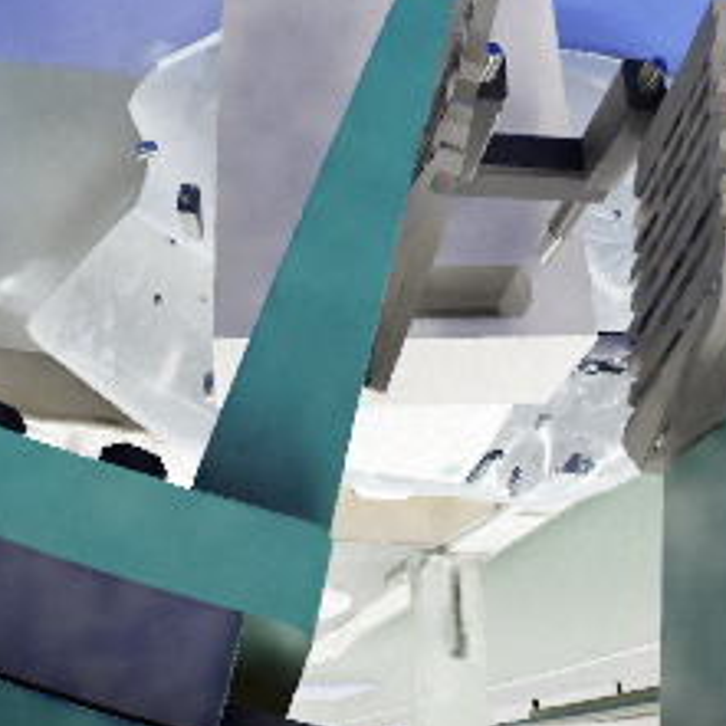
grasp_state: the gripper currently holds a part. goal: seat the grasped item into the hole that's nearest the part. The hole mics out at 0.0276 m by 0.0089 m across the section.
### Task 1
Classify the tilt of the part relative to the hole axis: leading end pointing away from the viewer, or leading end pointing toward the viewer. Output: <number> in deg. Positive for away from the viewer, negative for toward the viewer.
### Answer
-1
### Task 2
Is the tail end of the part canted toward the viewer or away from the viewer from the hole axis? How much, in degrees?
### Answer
1 degree away
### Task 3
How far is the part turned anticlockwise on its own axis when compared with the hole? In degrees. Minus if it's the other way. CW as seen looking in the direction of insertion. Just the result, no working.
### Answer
-2
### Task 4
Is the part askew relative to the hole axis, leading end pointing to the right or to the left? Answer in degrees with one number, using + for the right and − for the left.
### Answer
0
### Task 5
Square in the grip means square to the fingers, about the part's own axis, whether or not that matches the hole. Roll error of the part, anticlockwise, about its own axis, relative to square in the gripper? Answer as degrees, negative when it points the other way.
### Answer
+14
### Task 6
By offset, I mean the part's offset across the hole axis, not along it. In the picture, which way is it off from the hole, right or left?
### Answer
right
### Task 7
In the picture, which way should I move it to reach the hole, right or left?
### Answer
left
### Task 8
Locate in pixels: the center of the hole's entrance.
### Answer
[444, 291]
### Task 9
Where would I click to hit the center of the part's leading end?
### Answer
[481, 252]
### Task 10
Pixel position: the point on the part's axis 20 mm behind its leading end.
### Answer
[514, 185]
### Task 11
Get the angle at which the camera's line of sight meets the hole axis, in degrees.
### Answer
25
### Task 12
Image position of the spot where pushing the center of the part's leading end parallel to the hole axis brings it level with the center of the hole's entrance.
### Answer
[460, 296]
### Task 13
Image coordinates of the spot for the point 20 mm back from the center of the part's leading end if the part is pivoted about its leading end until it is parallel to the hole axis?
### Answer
[511, 188]
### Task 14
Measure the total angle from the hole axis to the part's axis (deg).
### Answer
2
